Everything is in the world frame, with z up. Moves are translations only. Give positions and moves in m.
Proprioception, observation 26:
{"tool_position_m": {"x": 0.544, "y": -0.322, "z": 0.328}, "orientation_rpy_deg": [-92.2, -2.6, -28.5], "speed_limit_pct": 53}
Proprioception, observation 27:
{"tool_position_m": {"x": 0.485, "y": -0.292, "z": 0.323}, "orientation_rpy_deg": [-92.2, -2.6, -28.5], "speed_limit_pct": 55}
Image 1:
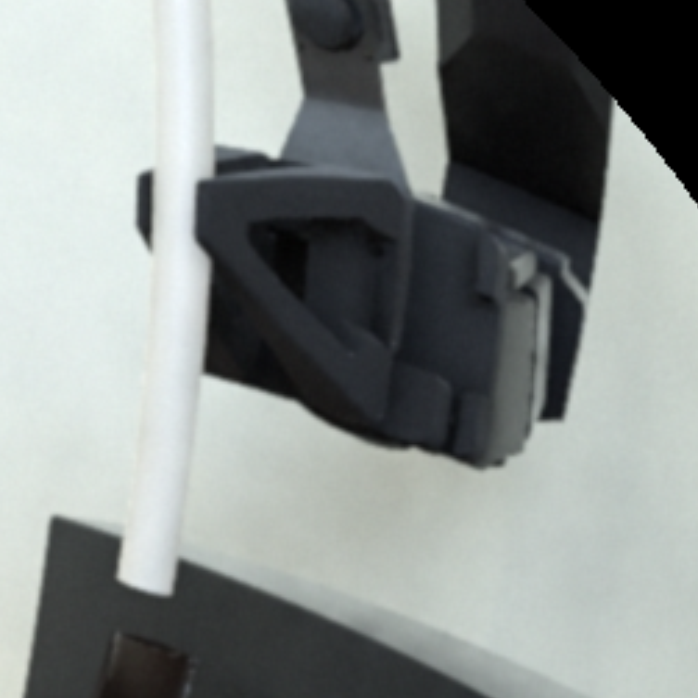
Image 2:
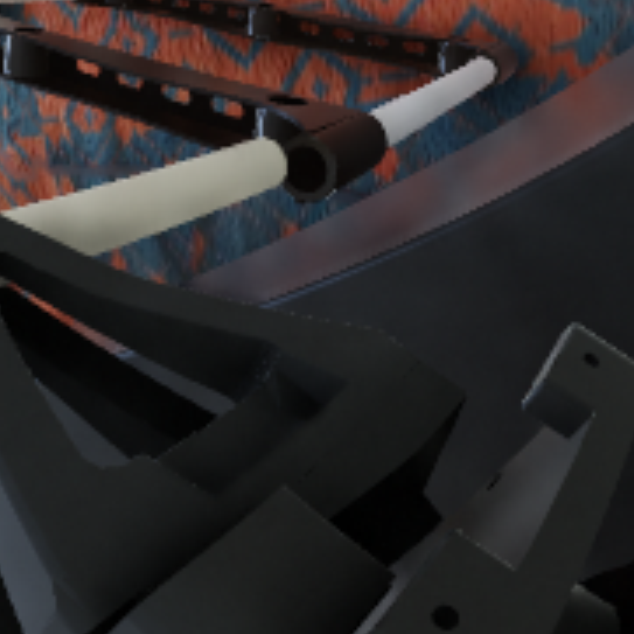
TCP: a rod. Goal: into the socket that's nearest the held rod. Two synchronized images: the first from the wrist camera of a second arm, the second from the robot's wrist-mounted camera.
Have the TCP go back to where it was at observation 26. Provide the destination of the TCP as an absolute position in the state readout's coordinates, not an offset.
{"x": 0.544, "y": -0.322, "z": 0.328}

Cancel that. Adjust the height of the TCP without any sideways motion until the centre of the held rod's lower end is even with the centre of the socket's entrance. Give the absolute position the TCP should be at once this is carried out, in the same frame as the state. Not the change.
{"x": 0.485, "y": -0.292, "z": 0.309}
